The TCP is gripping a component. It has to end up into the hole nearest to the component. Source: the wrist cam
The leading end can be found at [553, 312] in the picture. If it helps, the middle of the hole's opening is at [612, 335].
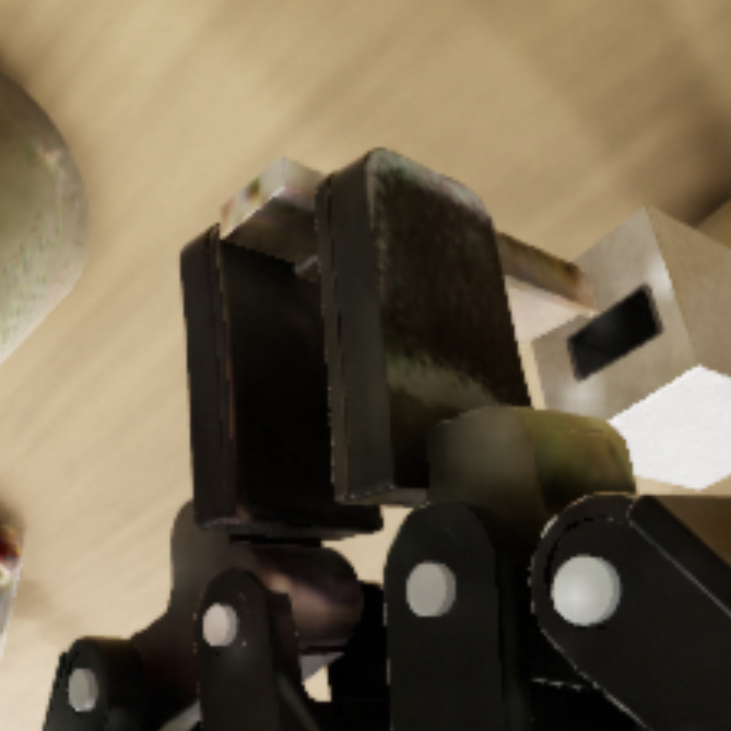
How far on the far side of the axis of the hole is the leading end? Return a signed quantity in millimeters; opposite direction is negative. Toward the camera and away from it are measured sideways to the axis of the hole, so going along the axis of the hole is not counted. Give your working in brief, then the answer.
Leading end at [553, 312], hole at [612, 335]
Gap along the axis ≈ 13.4 mm
Pushed straight in, it lands at [612, 334]
Its miss has a component of 0.2 px away from the camera
Scale that way ≈ 4.68 px/mm
Offset = 0.2 / 4.68 = 0.0 mm
Answer: 0.0
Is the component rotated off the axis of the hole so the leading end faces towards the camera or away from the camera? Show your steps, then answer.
Leading end at [553, 312]
50 mm back along its center line: [275, 207]
If it were straight, that would be at [251, 198]
The difference has a component of 22.0 px towards the camera
At about 3.62 px/mm, that's 22.0 / 3.62 = 6.1 mm
Its rear end leans asin(6.1 / 50) = 7° that way, so its leading end points away from the camera
Answer: Away
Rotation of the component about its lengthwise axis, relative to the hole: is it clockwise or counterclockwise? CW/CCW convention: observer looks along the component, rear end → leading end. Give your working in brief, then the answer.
Across its leading end, its midline runs from [548, 290] to [558, 334]
Matched to the hole, that would run from [546, 291] to [559, 333]
So it's rolled about 4° clockwise
Answer: Clockwise
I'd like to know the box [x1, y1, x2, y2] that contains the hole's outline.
[571, 289, 656, 375]
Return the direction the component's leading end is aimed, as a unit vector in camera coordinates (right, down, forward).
[0.75, 0.27, 0.60]
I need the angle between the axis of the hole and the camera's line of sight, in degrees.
44
